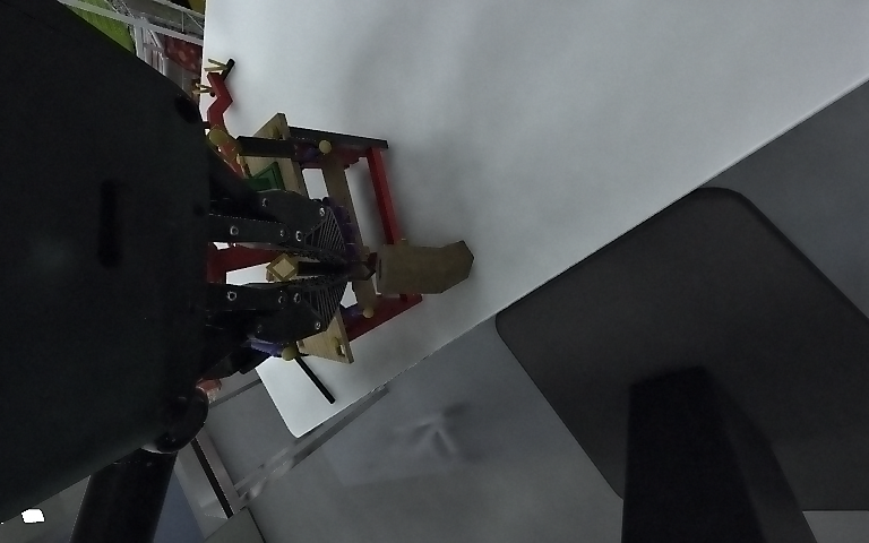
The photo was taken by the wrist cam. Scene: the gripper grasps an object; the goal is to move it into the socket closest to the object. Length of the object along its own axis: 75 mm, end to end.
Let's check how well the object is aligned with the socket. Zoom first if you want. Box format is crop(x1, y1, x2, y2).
crop(300, 200, 420, 320)
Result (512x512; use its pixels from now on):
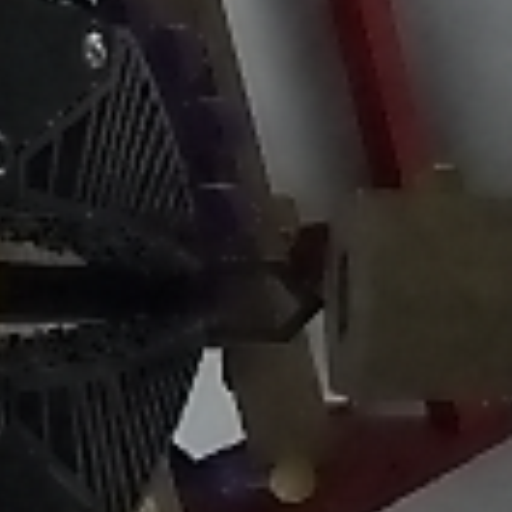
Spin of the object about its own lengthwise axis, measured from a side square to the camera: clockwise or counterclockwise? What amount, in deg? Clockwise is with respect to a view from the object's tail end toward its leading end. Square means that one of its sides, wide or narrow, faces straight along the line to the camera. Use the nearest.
Can't tell exactly from this view: somewhere between 9° clockwise and 19° counterclockwise. A closer look or another angle would help.
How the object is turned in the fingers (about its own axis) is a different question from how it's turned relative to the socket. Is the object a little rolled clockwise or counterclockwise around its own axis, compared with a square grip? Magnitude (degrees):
Can't tell exactly from this view: somewhere between 11° clockwise and 17° counterclockwise. A closer look or another angle would help.
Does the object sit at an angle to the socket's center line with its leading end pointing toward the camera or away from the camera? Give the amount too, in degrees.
Away, 9°
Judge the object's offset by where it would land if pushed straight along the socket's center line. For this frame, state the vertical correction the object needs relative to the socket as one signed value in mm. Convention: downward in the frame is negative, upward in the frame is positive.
+1.7 mm
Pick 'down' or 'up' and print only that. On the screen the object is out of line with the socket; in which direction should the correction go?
up
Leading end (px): [323, 304]
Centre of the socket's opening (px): [342, 295]
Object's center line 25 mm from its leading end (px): [187, 299]
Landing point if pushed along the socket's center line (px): [340, 304]
